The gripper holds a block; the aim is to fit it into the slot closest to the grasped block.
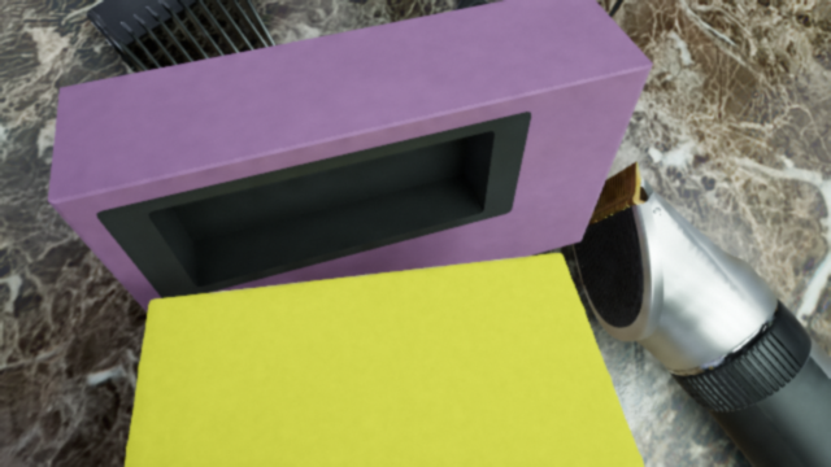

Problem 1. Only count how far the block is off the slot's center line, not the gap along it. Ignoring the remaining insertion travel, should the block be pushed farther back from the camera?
Yes.
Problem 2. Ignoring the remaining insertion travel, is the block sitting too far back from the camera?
No.
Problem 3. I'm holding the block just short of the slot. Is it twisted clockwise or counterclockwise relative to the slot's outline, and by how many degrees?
Clockwise, 3 degrees.
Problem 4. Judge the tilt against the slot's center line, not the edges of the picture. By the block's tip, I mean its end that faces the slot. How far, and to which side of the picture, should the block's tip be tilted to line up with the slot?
8° to the left
